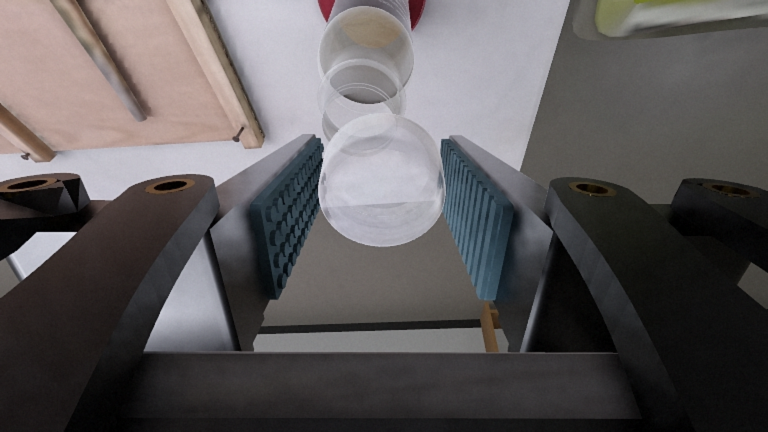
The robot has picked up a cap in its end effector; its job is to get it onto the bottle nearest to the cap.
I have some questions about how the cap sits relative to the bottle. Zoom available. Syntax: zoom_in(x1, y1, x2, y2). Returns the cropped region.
zoom_in(240, 20, 460, 240)
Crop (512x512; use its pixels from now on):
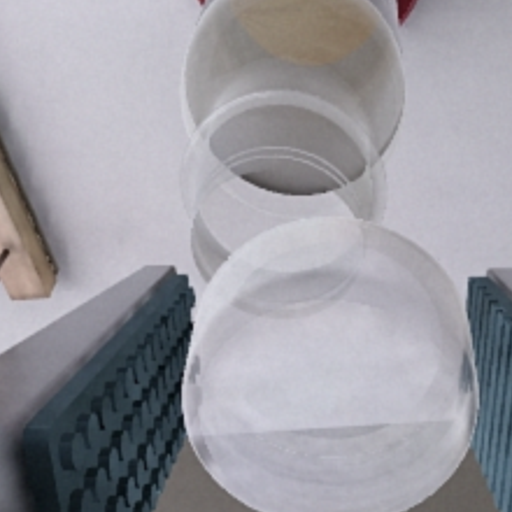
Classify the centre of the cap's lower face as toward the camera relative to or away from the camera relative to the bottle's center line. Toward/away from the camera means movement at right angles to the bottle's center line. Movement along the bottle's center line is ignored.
Toward
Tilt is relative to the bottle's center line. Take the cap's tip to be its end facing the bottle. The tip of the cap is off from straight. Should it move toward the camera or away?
toward
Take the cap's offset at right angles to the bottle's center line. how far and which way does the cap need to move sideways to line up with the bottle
10.3 mm left
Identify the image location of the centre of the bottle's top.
[278, 242]
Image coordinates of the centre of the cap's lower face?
[332, 349]
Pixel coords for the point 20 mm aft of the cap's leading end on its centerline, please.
[329, 421]
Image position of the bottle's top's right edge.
[367, 250]
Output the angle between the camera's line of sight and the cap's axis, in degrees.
28°
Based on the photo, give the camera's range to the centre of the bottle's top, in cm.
14.2 cm
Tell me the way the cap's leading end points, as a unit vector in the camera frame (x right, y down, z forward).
[0.01, -0.59, 0.80]
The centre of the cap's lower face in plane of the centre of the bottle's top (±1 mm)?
No
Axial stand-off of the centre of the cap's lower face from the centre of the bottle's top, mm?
33.4 mm
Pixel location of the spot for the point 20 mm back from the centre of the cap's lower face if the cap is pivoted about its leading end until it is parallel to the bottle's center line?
[329, 447]
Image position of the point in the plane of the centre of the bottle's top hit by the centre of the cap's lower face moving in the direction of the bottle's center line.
[335, 229]
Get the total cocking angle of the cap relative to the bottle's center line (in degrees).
14°
